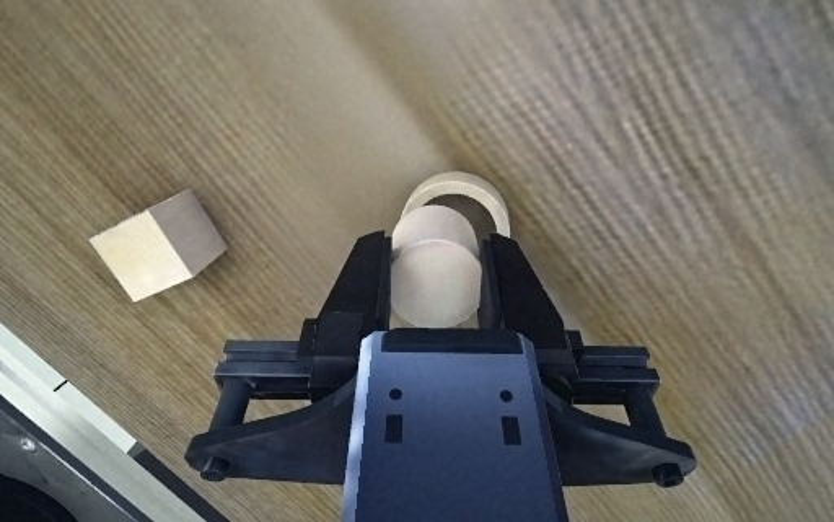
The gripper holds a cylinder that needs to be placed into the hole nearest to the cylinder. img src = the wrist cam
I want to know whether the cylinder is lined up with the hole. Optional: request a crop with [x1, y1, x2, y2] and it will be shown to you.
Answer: [350, 140, 570, 360]
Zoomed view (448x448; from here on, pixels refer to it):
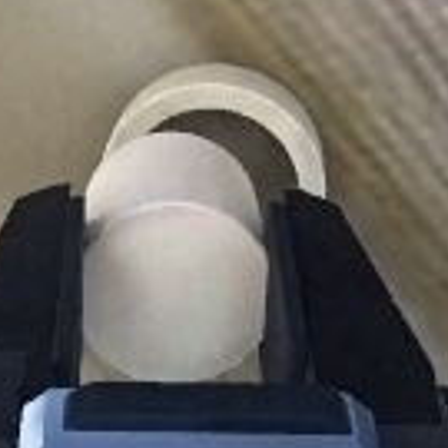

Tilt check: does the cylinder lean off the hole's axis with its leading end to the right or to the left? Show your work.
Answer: Leading end at (169, 214)
30 mm back along its center line: (173, 295)
If it were straight, that would be at (148, 293)
The difference has a component of 24.8 px to the right
At about 7.04 px/mm, that's 24.8 / 7.04 = 3.5 mm
Its tail end leans asin(3.5 / 30) = 7° that way, so its leading end points to the left
Answer: left
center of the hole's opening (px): (210, 195)
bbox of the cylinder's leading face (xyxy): [83, 131, 256, 291]
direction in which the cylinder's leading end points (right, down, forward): [0.01, -0.41, 0.91]
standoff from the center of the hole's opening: 16.5 mm
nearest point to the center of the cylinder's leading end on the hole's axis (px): (203, 230)
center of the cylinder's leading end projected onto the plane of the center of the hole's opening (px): (178, 180)
